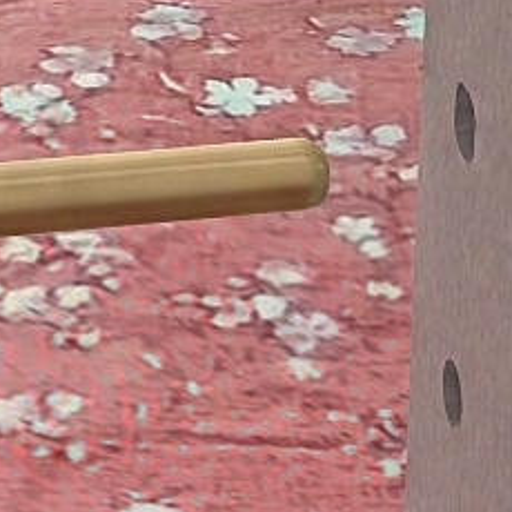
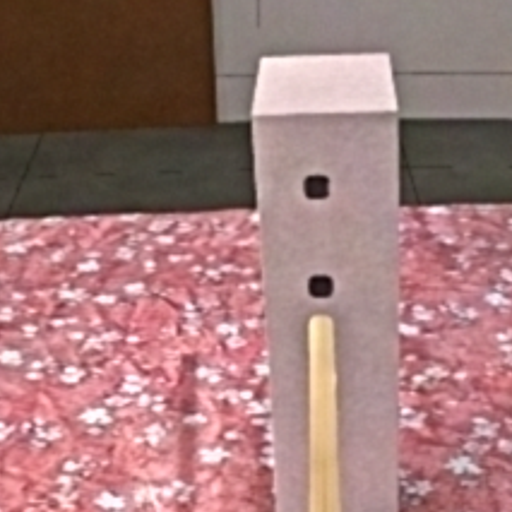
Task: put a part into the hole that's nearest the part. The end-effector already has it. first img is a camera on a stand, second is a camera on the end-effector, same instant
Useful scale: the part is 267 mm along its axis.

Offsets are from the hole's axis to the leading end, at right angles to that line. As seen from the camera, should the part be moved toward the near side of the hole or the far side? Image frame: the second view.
near
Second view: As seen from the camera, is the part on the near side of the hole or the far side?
far
